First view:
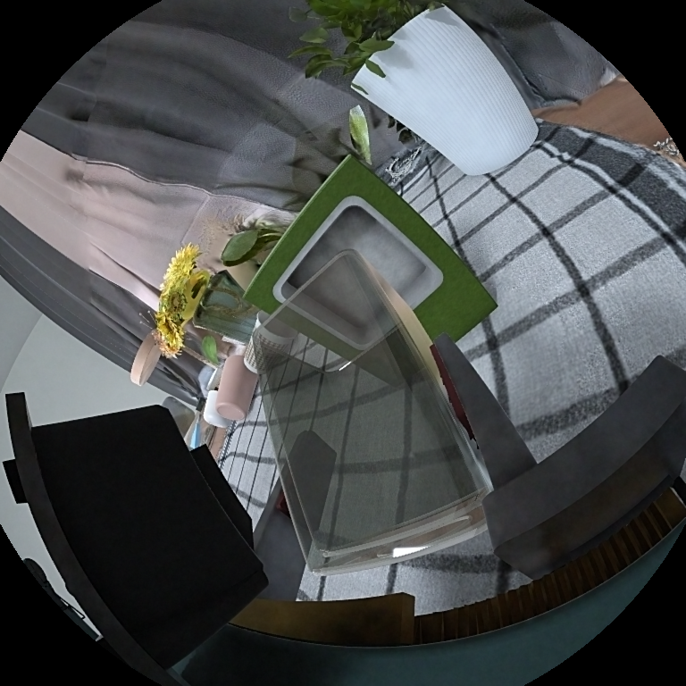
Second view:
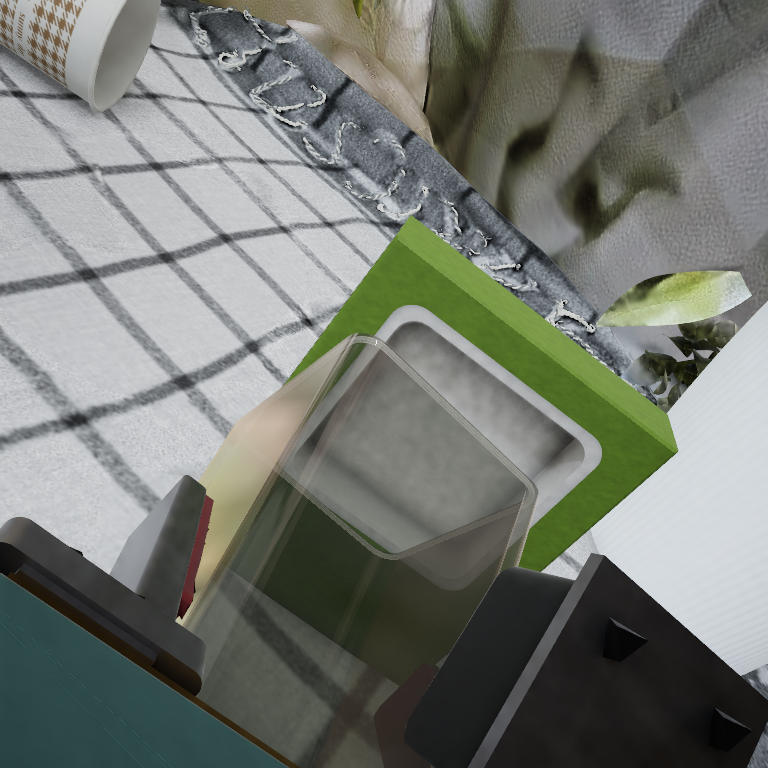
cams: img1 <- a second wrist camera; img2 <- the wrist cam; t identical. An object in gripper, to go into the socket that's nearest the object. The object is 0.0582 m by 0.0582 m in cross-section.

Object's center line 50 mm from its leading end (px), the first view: (379, 424)
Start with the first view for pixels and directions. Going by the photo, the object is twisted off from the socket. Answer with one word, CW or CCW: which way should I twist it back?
CCW
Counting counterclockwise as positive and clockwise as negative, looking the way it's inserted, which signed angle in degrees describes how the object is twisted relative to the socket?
-10°
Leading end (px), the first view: (338, 324)
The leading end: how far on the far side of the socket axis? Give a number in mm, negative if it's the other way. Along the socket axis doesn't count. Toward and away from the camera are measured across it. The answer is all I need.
8.9
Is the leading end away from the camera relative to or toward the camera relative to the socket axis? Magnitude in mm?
Away, 8.9 mm
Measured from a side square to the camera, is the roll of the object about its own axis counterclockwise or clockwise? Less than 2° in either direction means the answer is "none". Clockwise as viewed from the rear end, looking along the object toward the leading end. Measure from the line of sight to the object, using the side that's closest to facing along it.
Counterclockwise
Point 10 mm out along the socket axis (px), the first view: (361, 294)
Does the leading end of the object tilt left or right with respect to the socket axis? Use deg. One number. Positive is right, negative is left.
-14
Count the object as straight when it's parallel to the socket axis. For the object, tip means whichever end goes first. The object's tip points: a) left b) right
a
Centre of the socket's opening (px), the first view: (359, 284)
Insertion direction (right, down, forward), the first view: [-0.03, -0.64, 0.77]
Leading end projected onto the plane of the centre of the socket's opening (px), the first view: (337, 301)
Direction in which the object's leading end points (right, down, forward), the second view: [0.32, -0.63, 0.70]
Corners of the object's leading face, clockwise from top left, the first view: (246, 338), (349, 241), (415, 314), (331, 376)
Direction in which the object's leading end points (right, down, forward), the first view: [-0.30, -0.73, 0.61]
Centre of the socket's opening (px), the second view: (432, 459)
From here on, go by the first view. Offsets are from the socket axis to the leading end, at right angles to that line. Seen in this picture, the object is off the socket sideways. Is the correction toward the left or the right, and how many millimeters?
Toward the right, 11.7 mm
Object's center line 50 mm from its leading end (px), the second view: (294, 639)
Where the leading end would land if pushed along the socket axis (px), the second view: (393, 422)
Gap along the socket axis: 19.7 mm
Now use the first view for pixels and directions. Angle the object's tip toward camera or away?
away
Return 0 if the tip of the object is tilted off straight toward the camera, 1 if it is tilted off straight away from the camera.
0
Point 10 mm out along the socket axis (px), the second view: (427, 479)
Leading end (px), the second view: (378, 460)
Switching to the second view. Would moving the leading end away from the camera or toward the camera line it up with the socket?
Away
